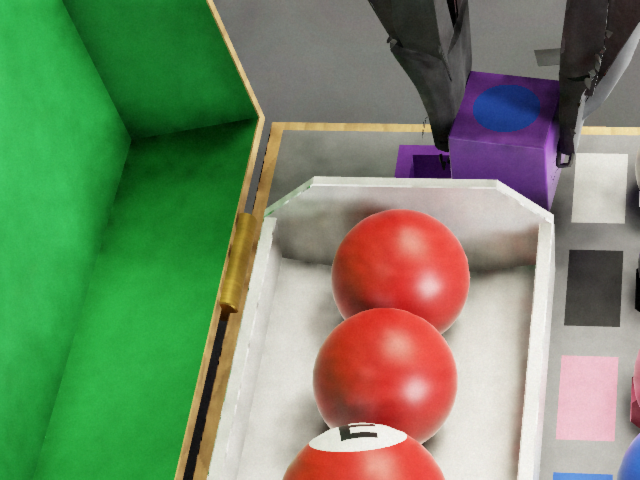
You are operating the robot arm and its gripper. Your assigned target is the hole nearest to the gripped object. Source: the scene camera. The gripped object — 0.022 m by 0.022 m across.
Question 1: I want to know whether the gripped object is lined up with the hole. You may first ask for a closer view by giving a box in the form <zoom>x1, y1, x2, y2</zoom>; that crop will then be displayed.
<zoom>270, 0, 640, 370</zoom>
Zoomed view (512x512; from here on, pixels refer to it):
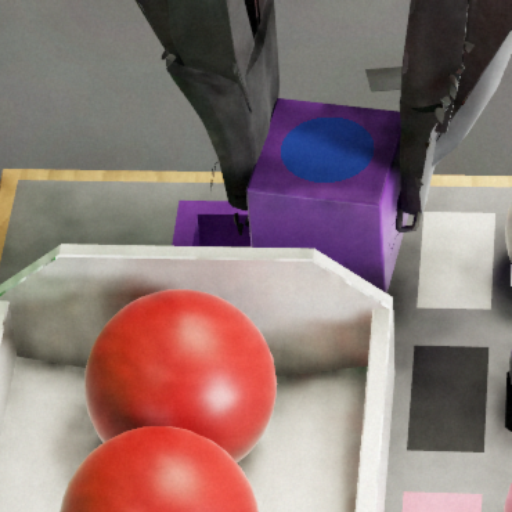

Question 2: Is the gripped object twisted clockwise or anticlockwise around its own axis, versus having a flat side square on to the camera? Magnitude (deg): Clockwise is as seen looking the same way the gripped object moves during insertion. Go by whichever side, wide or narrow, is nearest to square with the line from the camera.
15 deg clockwise

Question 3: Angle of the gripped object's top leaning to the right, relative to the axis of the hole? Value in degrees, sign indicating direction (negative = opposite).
-1

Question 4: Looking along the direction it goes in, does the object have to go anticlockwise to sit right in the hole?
Yes

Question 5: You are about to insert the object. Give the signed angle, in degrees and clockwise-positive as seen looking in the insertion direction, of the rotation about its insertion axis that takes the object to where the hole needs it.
-7°

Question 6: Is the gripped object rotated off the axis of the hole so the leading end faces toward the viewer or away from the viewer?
Away

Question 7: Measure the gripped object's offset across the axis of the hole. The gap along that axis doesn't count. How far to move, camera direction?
3 mm away from the camera.

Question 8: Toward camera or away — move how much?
3 mm away from the camera.

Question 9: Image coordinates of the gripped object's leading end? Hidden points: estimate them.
(333, 244)

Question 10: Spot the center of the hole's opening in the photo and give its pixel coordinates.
(264, 263)

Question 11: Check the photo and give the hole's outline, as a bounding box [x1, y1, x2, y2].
[180, 213, 346, 316]

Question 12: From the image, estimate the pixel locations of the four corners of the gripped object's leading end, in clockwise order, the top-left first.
(283, 190), (412, 205), (385, 300), (253, 284)

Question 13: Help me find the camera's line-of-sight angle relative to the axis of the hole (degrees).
48

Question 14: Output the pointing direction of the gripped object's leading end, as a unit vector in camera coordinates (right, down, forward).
[0.11, 0.67, 0.73]

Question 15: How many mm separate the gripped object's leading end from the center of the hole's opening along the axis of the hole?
6 mm

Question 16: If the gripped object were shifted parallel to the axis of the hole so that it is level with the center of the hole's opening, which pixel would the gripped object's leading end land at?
(334, 271)
